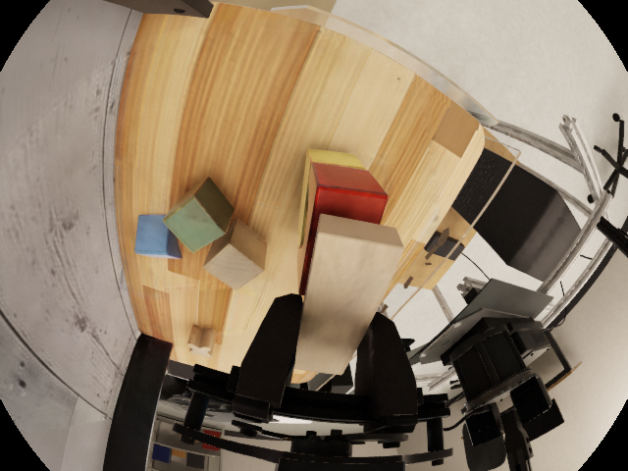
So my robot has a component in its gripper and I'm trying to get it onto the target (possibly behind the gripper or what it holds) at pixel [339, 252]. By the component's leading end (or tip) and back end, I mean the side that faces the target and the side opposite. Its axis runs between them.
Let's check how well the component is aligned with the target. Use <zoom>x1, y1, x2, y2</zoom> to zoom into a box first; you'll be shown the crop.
<zoom>210, 110, 520, 420</zoom>
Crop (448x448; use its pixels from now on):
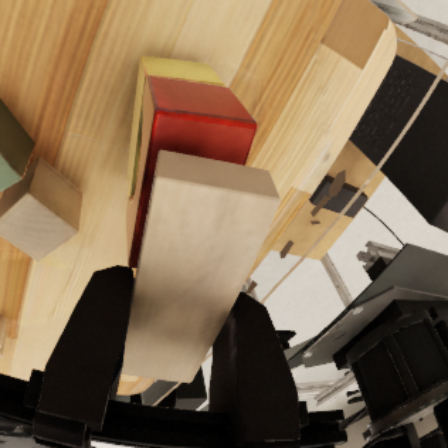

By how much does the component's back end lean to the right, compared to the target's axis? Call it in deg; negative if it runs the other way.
-9

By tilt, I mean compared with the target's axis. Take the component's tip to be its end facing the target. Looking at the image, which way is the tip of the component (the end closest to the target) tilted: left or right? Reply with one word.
right

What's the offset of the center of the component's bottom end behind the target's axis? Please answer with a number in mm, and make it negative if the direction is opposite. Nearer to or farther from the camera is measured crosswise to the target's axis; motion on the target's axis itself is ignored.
20

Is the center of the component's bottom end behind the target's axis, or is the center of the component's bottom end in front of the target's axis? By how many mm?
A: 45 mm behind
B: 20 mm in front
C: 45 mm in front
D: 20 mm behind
D

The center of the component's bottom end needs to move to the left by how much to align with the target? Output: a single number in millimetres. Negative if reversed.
-7

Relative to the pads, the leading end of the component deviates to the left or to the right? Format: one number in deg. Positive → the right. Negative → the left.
0

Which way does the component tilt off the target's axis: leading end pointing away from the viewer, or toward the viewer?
Away
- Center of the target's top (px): (186, 206)
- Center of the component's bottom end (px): (180, 280)
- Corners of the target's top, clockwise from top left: (154, 109), (261, 123), (207, 272), (126, 269)
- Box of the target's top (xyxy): [126, 109, 261, 272]
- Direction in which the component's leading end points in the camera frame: [0.09, -0.51, 0.85]
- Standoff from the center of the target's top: 11 mm
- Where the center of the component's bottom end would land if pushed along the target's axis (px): (175, 254)
